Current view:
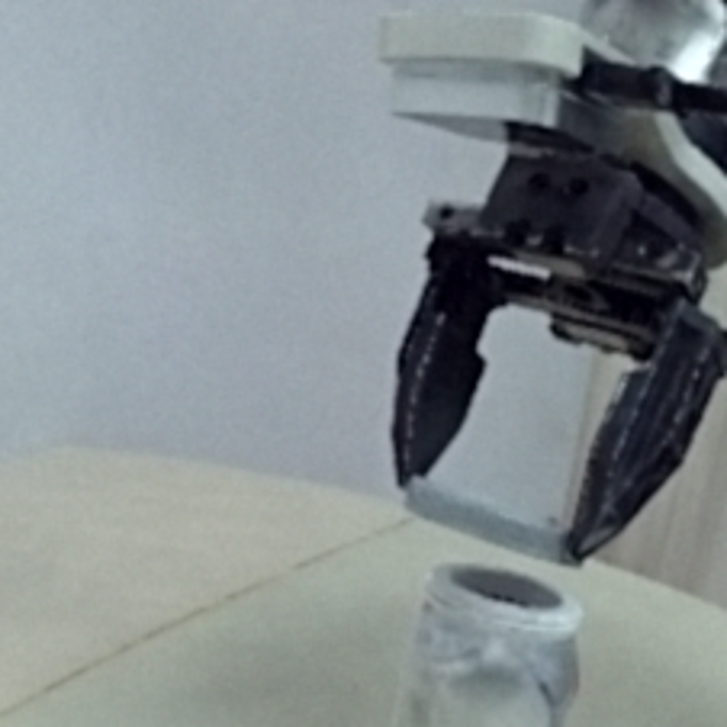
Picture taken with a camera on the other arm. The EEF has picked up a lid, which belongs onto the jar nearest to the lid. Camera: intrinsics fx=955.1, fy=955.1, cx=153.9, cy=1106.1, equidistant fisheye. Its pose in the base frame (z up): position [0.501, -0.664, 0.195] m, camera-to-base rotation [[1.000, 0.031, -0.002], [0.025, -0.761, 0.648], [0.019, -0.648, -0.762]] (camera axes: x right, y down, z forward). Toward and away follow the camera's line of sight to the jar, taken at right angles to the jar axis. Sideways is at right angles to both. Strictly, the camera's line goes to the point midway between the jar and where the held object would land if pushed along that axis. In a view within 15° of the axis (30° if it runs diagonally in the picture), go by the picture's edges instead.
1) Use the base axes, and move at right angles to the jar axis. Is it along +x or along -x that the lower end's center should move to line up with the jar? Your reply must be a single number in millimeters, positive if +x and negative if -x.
8.9
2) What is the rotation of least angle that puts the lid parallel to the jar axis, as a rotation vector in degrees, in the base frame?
[6, -8, 0]
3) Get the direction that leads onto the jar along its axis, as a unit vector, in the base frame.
[0.00, 0.00, -1.00]
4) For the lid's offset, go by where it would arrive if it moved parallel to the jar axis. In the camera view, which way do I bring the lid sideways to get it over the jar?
To the right
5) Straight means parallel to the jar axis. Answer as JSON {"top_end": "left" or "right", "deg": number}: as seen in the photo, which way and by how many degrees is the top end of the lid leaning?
{"top_end": "right", "deg": 6}
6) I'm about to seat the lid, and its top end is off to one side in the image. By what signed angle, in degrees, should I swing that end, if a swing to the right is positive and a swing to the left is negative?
-6°
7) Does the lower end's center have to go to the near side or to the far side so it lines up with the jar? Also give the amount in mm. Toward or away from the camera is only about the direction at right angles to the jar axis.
Hard to tell from this view: somewhere between 4.0 mm to the far side and 19.0 mm to the far side. I'd look again from closer, or from another side.
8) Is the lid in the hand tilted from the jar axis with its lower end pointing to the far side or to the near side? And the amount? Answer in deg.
Near side, 8°
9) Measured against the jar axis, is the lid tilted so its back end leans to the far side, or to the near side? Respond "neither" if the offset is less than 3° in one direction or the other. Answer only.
Far side
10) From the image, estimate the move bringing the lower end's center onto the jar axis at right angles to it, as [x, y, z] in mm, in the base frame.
[8.9, 7.0, 0.0]
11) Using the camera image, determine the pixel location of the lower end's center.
(493, 536)
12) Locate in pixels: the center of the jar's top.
(506, 586)
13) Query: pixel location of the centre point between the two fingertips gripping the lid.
(490, 524)
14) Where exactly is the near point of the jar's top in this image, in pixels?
(503, 607)
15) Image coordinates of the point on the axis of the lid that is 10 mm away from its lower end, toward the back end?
(503, 502)
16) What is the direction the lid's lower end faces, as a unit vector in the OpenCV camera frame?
[-0.16, 0.71, 0.68]
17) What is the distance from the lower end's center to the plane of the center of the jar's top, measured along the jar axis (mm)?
16.2 mm
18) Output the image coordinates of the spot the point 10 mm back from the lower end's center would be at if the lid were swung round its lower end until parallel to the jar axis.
(499, 502)
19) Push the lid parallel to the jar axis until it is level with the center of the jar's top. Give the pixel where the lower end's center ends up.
(483, 589)
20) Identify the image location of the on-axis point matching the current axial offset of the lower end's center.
(516, 534)
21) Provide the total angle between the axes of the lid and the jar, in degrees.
10°
